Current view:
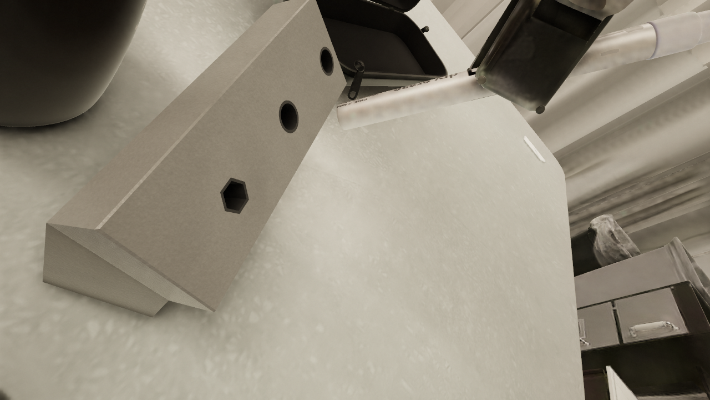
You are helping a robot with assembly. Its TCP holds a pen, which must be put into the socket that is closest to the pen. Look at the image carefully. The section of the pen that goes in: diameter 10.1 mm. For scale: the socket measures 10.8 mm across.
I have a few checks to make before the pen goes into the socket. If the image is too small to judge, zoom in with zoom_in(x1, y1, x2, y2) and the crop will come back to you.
zoom_in(220, 20, 440, 240)
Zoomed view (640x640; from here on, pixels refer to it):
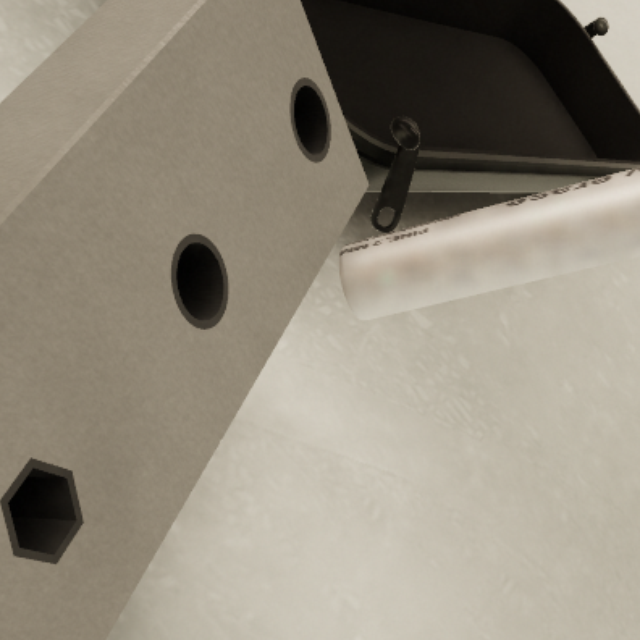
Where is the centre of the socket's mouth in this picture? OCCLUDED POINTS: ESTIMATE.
[201, 282]
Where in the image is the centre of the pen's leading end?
[351, 283]
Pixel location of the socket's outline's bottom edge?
[205, 320]
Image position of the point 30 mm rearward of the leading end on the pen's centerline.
[577, 227]
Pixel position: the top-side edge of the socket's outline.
[196, 242]
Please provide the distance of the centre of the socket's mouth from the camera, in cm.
14.7 cm
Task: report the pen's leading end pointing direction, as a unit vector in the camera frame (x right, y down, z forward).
[-0.94, 0.16, 0.29]
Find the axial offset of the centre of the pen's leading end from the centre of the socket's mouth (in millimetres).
24.0 mm
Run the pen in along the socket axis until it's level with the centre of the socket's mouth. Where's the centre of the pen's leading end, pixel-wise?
[203, 295]
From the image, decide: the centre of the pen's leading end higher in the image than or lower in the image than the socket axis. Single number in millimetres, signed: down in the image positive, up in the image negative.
1.8
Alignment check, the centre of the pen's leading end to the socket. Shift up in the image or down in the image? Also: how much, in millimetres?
up, 1.8 mm
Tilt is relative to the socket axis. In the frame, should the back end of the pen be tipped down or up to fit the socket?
down
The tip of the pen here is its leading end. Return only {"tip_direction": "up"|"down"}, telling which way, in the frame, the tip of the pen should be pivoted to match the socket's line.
{"tip_direction": "up"}
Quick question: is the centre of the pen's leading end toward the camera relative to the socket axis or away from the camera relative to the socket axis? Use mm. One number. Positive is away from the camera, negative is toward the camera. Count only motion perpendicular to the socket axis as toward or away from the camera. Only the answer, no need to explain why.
0.2
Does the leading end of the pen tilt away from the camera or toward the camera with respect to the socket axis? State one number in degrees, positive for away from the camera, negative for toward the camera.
-12
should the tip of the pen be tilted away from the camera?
yes
